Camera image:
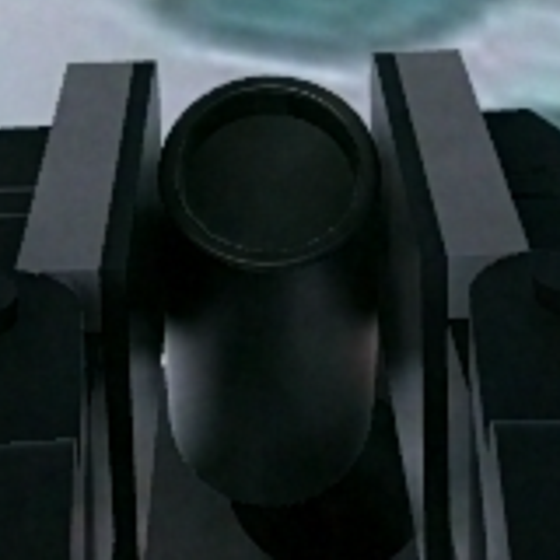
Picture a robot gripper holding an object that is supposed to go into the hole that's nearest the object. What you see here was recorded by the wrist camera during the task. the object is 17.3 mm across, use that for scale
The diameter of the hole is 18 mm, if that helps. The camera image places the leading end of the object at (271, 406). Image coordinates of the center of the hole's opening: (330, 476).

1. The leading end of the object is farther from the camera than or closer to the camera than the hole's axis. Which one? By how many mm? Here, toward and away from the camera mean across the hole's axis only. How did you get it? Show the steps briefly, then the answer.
Leading end at (271, 406), hole at (330, 476)
Gap along the axis ≈ 8.2 mm
Pushed straight in, it lands at (270, 460)
Its miss has a component of 14.2 px farther from the camera
Scale that way ≈ 10.38 px/mm
Offset = 14.2 / 10.38 = 1.4 mm
Answer: Farther, 1.4 mm
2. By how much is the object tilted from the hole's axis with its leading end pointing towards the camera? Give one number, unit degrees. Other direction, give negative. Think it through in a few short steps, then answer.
If it were straight, the object would be seen about 33° from end-on
It's seen about 24° from end-on
Its back end leans 33 - 24 = 9° closer to the camera, so its leading end points farther from the camera
Answer: -9
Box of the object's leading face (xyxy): [170, 312, 372, 507]
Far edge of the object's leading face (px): (275, 312)
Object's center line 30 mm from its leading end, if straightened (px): (275, 182)
